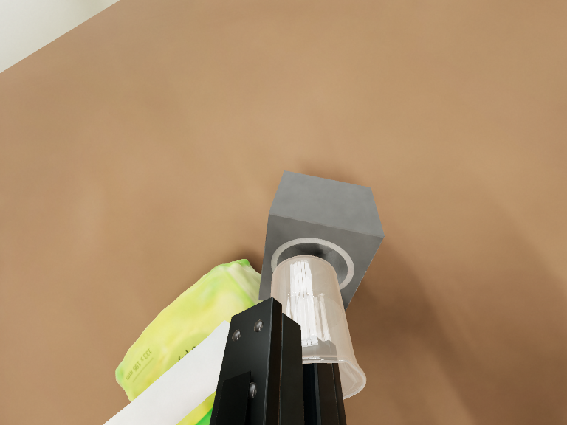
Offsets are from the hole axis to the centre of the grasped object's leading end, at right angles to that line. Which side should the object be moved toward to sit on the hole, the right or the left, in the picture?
right
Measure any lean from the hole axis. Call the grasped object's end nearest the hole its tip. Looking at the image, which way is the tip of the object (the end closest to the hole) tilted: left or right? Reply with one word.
left
